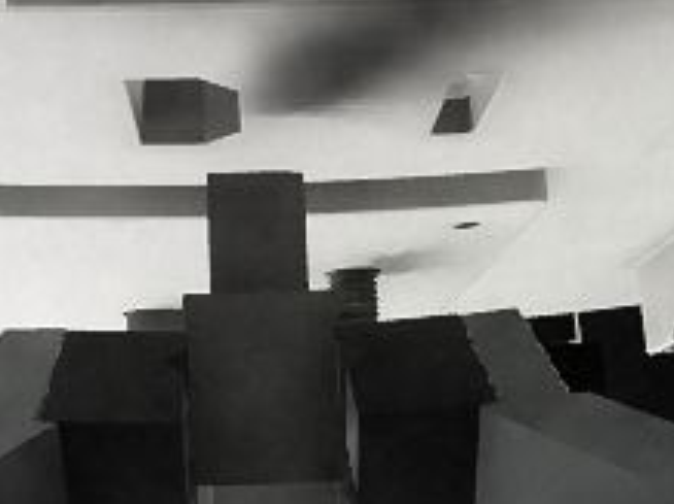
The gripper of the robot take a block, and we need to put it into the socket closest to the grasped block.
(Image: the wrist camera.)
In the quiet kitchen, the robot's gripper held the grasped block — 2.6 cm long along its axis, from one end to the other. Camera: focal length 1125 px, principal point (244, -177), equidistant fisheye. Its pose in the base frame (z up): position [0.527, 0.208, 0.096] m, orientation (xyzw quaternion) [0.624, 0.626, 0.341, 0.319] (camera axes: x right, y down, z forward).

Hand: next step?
Tilt the block's back end 9.5 degrees toward the viewer, pivoting on its leading end. Move the block 0.62 cm to the left and 0.32 cm away from the viewer. Then guide it straight in.
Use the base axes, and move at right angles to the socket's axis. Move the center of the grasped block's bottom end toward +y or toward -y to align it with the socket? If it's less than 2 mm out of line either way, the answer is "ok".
-y
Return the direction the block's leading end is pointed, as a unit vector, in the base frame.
[-0.17, -0.01, -0.99]
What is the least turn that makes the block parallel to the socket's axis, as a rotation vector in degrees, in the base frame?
[1, -10, 0]
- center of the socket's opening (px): (185, 115)
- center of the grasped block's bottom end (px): (254, 182)
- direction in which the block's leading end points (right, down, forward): [-0.03, -0.91, 0.42]
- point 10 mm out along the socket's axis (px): (186, 216)
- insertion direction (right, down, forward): [-0.03, -0.83, 0.56]
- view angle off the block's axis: 83.5 degrees
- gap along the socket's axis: 0.77 cm
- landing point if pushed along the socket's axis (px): (252, 102)
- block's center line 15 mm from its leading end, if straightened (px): (259, 346)
